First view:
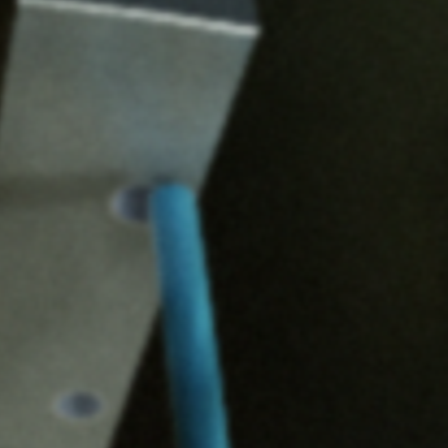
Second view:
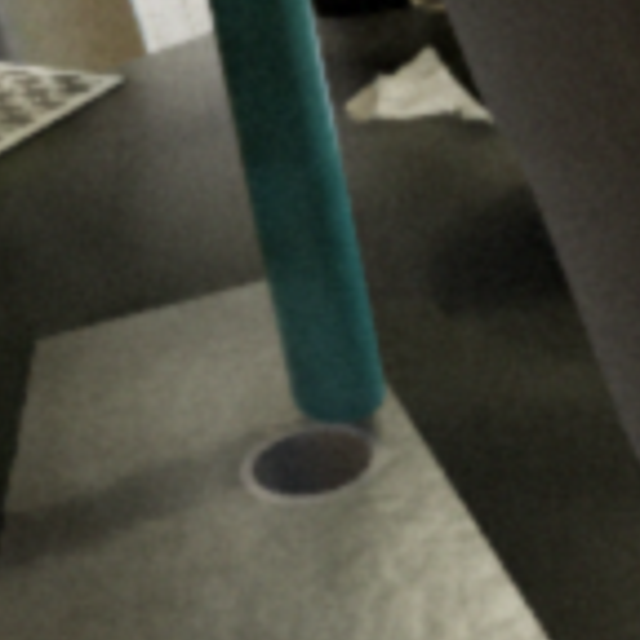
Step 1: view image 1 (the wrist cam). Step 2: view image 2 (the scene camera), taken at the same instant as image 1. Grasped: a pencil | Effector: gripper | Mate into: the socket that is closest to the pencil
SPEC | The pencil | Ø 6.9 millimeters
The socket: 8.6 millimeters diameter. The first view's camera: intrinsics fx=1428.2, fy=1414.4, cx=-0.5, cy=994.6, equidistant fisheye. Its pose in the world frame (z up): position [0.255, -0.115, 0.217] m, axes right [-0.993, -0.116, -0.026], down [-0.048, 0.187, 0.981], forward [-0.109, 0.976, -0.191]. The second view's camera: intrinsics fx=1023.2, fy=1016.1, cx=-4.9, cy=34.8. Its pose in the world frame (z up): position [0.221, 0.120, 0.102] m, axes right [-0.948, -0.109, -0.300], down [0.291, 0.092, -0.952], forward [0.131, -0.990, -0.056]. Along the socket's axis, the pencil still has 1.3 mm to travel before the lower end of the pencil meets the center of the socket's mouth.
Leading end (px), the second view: (340, 405)
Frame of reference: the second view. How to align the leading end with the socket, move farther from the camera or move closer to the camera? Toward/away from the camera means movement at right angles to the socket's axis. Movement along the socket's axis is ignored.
Closer
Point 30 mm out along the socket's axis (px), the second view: (190, 69)
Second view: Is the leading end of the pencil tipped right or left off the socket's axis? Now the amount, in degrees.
5° left
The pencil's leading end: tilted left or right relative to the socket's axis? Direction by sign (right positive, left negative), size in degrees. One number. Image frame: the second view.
-5
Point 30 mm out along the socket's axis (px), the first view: (146, 354)
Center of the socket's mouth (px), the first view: (141, 204)
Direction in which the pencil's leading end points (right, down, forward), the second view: [0.23, 0.96, 0.14]
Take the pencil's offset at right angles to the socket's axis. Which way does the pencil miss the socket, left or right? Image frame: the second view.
right
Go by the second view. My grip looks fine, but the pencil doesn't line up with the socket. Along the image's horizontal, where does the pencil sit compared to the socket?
To the right of it.
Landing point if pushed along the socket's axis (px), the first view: (170, 188)
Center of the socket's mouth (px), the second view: (311, 461)
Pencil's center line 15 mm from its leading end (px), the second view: (302, 221)
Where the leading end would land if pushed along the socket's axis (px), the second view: (344, 421)
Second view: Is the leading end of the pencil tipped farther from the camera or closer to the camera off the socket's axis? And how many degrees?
4° farther
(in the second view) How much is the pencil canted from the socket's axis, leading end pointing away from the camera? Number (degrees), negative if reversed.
4
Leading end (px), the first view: (171, 194)
